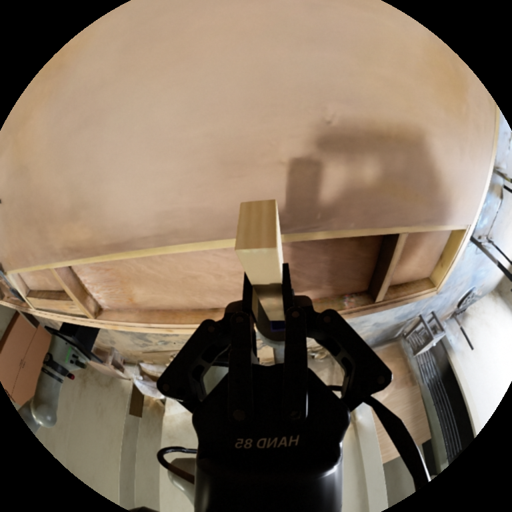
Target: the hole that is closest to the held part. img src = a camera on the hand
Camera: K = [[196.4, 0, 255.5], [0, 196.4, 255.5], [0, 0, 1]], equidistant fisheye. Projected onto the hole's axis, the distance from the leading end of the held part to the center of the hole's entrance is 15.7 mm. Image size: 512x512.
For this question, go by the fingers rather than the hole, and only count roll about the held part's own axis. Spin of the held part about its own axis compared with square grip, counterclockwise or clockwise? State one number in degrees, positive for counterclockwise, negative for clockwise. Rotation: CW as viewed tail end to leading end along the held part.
-4
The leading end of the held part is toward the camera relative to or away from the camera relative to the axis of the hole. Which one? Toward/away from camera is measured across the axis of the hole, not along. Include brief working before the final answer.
Leading end at [278, 307], hole at [280, 316]
Gap along the axis ≈ 15.7 mm
Pushed straight in, it lands at [277, 312]
Its miss has a component of 3.9 px away from the camera
Scale that way ≈ 0.7 px/mm
Offset = 3.9 / 0.7 = 5.6 mm
=> Away
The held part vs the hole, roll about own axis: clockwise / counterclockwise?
Clockwise
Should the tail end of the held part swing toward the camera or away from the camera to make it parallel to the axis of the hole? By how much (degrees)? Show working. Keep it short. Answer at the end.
If it were straight, the held part would be seen about 23° from end-on
It's seen about 16° from end-on
Its tail end leans 23 - 16 = 7° toward the camera, so its leading end points away from the camera
=> Away, 7 degrees
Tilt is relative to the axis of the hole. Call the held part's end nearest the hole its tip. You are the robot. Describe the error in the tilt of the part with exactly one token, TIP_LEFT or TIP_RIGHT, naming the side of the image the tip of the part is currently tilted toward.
TIP_RIGHT
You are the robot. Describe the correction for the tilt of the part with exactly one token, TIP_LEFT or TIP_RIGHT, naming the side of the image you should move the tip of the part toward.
TIP_LEFT
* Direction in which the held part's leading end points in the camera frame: [0.17, 0.51, 0.85]
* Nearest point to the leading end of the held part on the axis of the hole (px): [280, 311]
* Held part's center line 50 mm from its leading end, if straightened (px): [278, 288]
